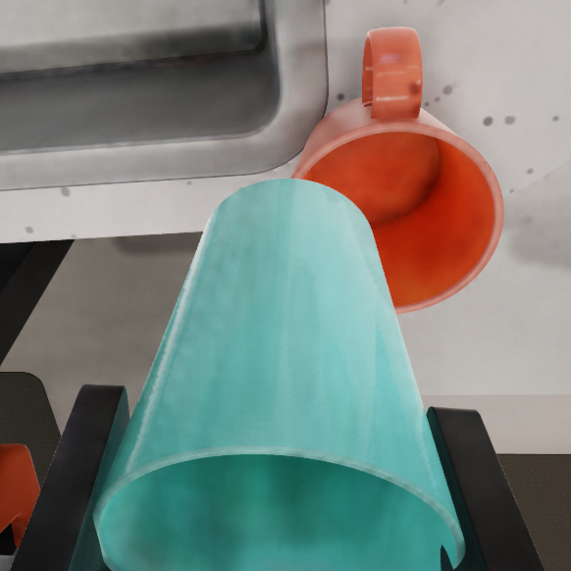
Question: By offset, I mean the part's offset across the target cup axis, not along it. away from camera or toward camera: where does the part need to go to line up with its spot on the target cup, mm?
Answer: away from camera, 15.0 mm
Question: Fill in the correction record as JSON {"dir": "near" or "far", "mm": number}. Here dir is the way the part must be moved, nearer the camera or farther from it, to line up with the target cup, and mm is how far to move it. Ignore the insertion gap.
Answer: {"dir": "far", "mm": 15.0}
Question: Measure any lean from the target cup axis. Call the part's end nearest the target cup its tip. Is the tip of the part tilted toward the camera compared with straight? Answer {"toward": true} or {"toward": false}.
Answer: {"toward": true}
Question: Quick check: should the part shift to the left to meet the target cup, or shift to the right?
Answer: It should shift to the right.
